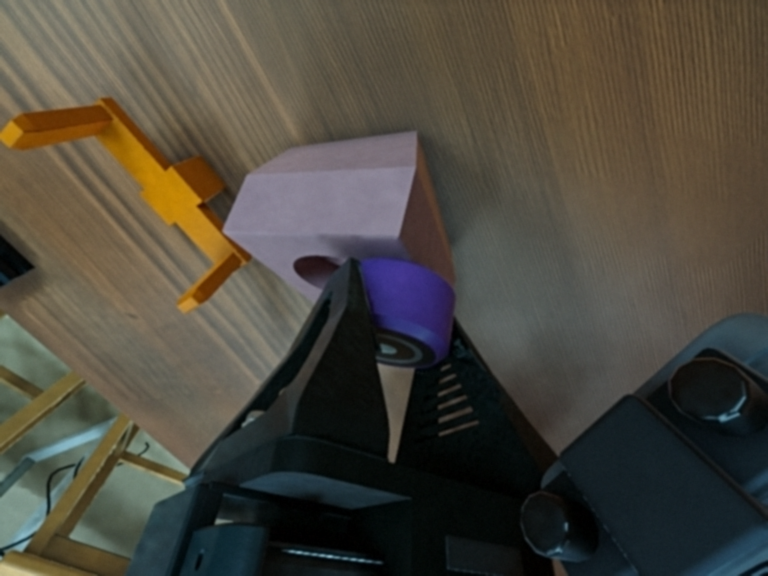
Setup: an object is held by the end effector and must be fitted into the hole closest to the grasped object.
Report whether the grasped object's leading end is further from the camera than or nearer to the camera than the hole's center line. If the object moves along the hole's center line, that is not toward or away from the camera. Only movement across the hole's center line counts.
nearer
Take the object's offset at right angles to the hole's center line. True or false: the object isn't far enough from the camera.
True
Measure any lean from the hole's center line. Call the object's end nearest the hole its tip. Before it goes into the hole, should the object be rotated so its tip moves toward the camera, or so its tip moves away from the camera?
It should be rotated so its tip moves toward the camera.
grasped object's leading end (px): (398, 285)
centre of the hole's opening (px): (345, 281)
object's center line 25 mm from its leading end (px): (385, 343)
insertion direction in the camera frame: [0.22, -0.91, 0.35]
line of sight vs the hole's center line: 70°
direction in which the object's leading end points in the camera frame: [0.21, -0.86, 0.47]
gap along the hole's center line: 3.2 mm
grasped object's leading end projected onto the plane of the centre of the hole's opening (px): (400, 278)
